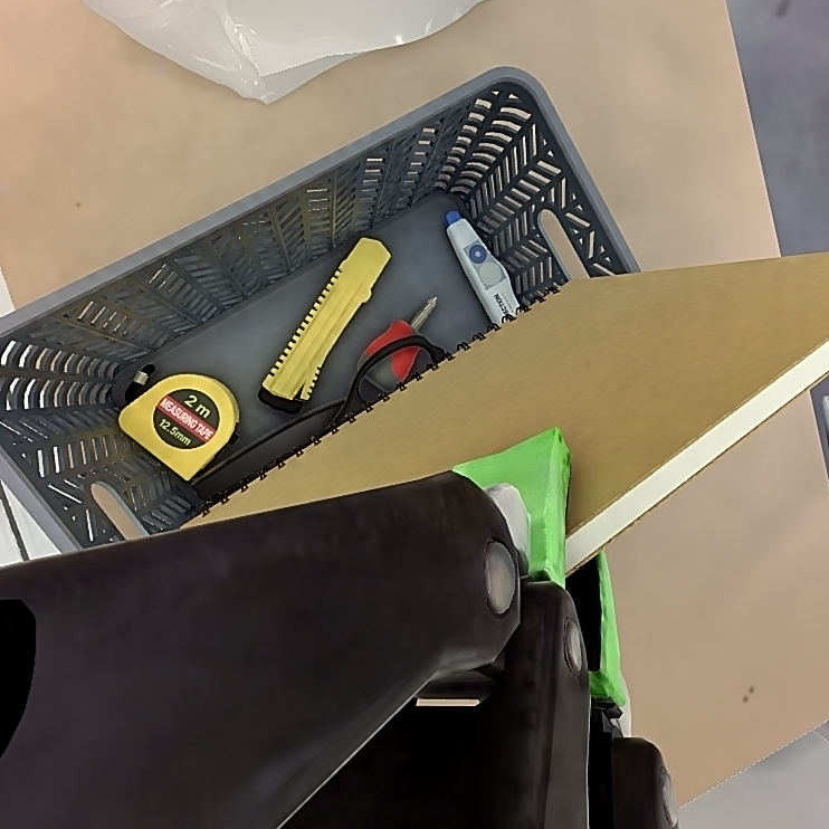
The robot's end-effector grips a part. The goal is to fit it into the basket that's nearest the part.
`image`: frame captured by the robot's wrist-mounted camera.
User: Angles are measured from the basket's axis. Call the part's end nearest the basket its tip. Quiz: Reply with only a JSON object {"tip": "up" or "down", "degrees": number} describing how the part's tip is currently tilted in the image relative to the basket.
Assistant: {"tip": "up", "degrees": 10}
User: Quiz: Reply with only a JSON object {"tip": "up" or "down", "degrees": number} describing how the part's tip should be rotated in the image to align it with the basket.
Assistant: {"tip": "down", "degrees": 10}
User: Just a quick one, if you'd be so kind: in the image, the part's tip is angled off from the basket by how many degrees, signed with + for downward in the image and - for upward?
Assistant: -10°
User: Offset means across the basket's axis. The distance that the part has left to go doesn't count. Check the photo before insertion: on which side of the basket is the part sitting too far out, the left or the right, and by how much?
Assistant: The left, 1.7 mm
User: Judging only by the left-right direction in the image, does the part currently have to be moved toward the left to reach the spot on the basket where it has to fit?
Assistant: No
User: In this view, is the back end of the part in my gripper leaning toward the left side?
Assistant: No
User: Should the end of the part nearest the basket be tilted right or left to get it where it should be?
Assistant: right
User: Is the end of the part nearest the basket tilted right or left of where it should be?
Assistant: left
